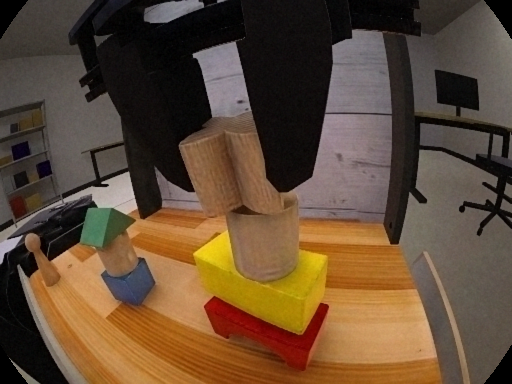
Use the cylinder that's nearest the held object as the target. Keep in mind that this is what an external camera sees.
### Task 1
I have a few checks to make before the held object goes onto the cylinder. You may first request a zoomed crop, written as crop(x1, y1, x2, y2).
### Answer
crop(120, 70, 310, 260)
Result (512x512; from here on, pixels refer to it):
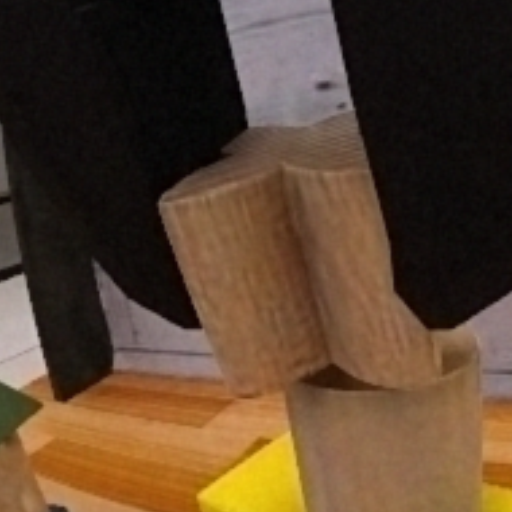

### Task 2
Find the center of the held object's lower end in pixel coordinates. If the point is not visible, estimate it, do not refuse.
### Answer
(338, 328)

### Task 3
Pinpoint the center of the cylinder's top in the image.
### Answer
(379, 346)

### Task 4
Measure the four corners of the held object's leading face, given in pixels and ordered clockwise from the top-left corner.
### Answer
(264, 288), (431, 267), (444, 385), (222, 405)

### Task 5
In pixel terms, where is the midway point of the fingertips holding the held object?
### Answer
(328, 261)

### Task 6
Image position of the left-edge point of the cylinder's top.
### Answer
(278, 357)

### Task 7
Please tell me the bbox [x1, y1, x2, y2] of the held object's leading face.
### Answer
[222, 267, 444, 405]

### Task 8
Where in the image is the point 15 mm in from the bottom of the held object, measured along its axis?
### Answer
(313, 222)

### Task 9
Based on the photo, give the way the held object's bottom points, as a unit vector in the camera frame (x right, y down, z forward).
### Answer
[0.17, 0.81, 0.57]

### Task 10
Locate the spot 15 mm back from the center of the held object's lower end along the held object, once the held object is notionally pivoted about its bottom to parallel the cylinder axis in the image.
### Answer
(324, 211)

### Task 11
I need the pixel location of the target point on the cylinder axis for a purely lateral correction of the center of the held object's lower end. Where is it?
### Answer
(375, 310)

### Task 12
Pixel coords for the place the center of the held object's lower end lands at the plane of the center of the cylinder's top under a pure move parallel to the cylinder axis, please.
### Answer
(343, 366)

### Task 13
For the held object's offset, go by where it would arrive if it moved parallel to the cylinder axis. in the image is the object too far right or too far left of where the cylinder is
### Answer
too far left

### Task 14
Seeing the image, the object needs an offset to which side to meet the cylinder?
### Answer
The right

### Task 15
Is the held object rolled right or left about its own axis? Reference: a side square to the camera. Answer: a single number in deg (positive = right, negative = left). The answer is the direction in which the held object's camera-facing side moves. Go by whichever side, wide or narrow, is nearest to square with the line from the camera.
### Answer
-12

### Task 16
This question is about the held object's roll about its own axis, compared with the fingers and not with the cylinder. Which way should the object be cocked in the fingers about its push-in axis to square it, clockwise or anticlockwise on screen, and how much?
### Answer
clockwise, 10°

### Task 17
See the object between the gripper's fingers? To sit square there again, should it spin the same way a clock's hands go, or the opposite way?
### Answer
It should spin the same way as a clock's hands, by 10°.

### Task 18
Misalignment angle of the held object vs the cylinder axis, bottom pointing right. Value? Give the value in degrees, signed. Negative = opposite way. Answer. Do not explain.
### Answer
5

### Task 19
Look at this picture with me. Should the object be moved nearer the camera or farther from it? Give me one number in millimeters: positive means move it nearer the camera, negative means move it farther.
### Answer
-6 mm

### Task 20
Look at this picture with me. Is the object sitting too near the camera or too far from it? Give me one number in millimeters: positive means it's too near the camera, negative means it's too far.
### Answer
+6 mm

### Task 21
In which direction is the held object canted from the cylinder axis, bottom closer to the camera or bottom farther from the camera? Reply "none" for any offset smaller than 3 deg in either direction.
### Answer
farther

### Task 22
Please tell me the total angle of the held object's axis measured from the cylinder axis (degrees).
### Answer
16
